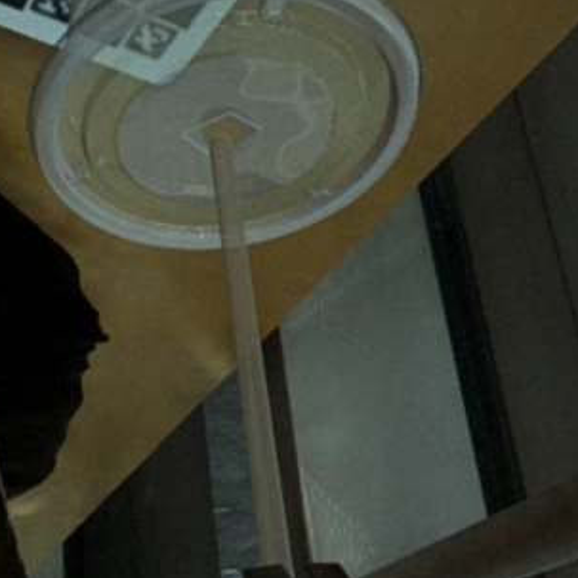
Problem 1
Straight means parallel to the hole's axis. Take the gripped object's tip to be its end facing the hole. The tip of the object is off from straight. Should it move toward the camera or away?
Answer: toward

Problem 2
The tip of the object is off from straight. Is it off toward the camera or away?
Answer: away

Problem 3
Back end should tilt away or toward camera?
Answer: away
